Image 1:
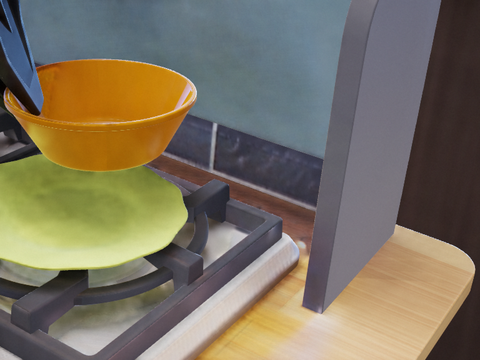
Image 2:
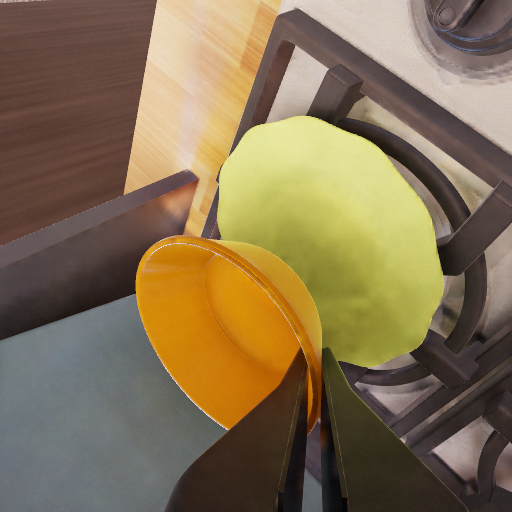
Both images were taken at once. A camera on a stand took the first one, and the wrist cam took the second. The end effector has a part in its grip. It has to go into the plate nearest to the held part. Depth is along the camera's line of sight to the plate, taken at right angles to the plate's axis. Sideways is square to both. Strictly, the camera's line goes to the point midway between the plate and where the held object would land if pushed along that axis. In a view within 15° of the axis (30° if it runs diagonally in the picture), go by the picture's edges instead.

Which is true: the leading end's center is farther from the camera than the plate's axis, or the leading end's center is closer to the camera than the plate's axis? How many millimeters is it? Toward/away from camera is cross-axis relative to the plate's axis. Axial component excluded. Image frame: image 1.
farther, 12.6 mm
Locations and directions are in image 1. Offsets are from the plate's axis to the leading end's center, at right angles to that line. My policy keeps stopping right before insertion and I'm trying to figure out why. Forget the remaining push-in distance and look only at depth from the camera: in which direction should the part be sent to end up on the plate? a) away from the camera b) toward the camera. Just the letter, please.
b
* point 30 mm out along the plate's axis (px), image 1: (79, 140)
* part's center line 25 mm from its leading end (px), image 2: (218, 344)
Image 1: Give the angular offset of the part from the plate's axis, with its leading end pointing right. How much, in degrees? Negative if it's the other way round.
+2
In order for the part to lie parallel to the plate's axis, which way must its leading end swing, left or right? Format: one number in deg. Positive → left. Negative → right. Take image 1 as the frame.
+2
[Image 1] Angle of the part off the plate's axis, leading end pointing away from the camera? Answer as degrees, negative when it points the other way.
-3
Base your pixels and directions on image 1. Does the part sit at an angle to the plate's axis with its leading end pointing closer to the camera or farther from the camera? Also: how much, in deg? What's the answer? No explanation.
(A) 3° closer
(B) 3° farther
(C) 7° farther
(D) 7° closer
A
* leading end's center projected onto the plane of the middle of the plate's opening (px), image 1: (103, 189)
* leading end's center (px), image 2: (262, 307)
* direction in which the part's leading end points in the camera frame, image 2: [0.60, -0.44, 0.67]
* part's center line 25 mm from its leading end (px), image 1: (101, 92)
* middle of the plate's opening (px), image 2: (308, 255)
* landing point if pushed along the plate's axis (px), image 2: (294, 283)
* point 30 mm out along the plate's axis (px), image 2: (258, 290)
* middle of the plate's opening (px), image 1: (80, 203)
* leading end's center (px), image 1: (103, 147)
